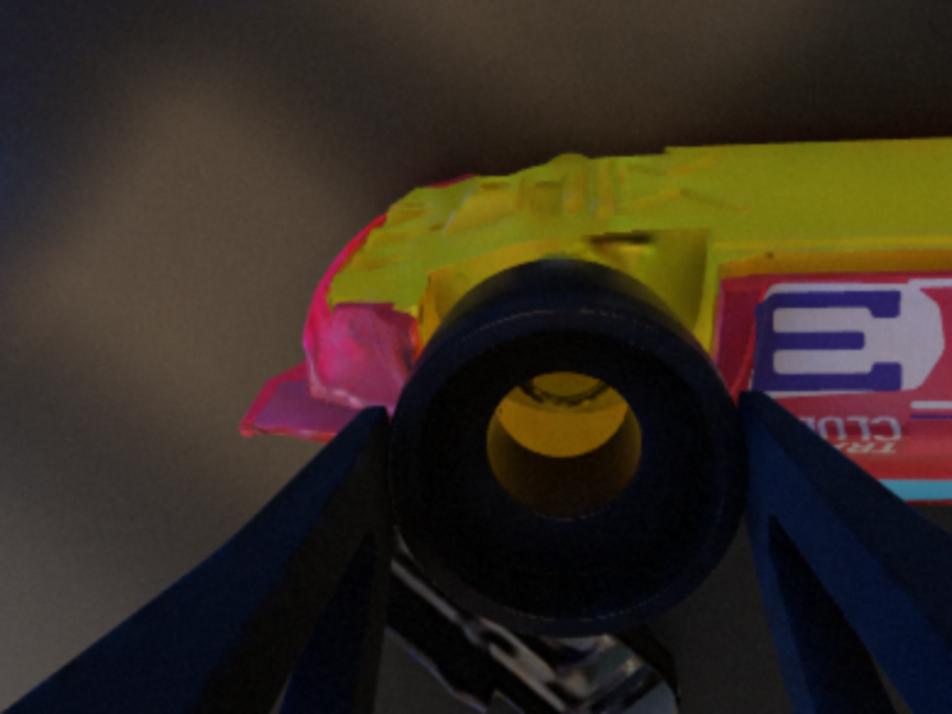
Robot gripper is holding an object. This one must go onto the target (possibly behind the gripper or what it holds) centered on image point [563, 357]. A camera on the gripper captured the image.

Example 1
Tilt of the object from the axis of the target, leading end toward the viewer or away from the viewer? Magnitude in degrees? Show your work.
If it were straight, the object would be seen about 31° from end-on
It's seen about 27° from end-on
Its rear end leans 31 - 27 = 4° toward the viewer, so its leading end points away from the viewer
Answer: 4 deg away
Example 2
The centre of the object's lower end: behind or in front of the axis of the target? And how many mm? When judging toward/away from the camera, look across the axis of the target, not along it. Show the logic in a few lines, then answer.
Leading end at [560, 392], target at [563, 357]
Gap along the axis ≈ 10.7 mm
Pushed straight on, it lands at [562, 358]
Its miss has a component of 0.9 px away from the viewer
Scale that way ≈ 5.32 px/mm
Offset = 0.9 / 5.32 = 0.2 mm
Answer: 0.2 mm behind
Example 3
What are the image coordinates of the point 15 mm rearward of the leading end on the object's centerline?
[563, 444]
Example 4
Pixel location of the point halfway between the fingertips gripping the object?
[563, 434]
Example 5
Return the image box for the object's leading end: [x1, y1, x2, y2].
[420, 256, 702, 521]
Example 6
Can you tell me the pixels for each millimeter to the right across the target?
5.9
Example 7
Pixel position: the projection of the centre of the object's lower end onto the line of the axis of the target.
[561, 391]
